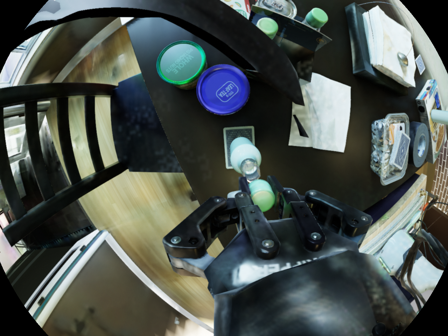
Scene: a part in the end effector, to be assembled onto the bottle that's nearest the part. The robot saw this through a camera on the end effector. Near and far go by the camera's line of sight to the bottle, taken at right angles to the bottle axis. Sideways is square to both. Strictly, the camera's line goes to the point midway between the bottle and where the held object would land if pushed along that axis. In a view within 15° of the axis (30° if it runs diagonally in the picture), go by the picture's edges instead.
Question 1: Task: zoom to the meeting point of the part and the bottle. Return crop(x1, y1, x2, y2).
crop(210, 140, 310, 240)
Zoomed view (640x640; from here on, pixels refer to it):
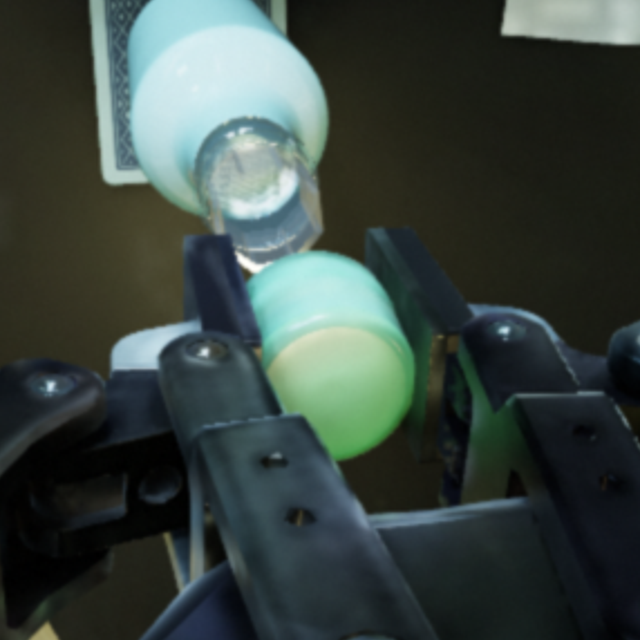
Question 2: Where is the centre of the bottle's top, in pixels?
[268, 219]
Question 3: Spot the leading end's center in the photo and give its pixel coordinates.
[308, 326]
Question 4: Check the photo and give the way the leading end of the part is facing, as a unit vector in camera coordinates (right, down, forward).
[0.02, -0.32, 0.95]
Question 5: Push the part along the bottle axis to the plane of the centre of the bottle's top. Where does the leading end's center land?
[279, 249]
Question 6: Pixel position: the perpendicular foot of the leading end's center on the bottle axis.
[297, 292]
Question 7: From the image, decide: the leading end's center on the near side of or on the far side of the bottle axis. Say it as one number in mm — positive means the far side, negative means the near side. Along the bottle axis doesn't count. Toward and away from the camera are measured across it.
+6.2
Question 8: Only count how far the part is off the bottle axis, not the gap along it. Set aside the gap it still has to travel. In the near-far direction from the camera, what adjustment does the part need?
Move it nearer the camera.
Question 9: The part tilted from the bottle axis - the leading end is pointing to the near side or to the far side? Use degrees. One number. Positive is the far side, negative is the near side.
-1
